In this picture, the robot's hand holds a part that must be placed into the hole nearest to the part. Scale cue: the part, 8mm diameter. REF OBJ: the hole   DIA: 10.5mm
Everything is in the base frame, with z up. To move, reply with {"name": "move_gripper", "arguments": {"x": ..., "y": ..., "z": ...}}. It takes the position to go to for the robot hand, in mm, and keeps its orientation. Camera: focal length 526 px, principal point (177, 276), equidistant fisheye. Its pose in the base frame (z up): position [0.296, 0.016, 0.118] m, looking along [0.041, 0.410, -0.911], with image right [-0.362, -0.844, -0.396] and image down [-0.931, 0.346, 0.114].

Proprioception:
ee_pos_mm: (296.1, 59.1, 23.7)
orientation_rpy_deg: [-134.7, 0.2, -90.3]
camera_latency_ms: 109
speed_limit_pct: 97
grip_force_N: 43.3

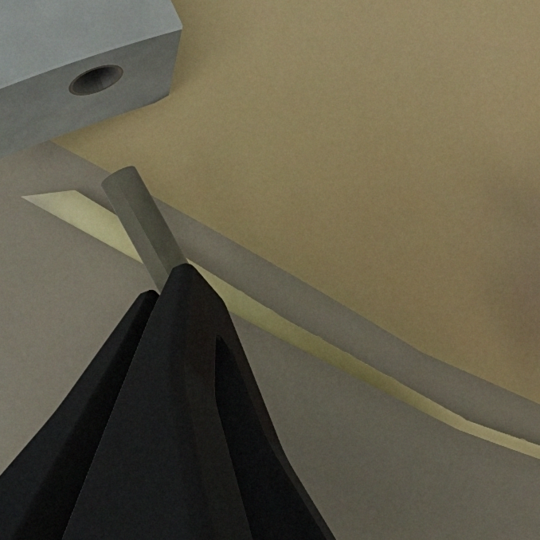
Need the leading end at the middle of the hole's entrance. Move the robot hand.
{"name": "move_gripper", "arguments": {"x": 317.1, "y": 55.8, "z": 23.9}}

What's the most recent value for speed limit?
97%
